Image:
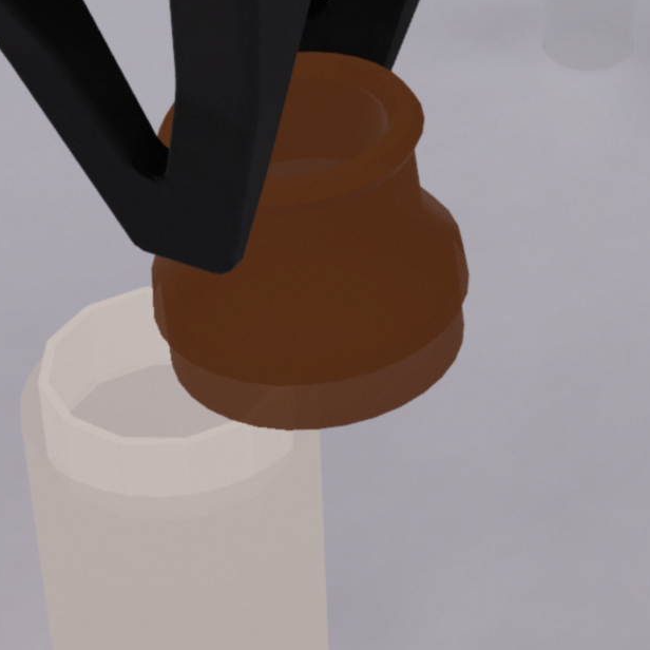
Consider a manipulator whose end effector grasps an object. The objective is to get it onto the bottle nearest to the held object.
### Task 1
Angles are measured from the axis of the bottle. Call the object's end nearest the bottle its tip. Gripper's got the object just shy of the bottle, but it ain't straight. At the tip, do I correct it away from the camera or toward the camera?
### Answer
Away

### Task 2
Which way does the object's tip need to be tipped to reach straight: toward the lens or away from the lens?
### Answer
Away from the lens, by 2°.

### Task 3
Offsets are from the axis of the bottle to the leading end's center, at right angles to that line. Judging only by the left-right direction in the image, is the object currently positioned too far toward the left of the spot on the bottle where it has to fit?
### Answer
No

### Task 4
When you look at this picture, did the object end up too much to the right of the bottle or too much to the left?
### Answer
right

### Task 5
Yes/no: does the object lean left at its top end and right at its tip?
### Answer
yes

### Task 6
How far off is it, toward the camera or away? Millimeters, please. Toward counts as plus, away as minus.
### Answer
+8.0 mm

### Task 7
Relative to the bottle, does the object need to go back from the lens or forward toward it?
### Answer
Back from the lens, 8.0 mm.

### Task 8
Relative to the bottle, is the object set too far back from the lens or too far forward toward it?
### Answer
Too far forward toward the lens, 8.0 mm.
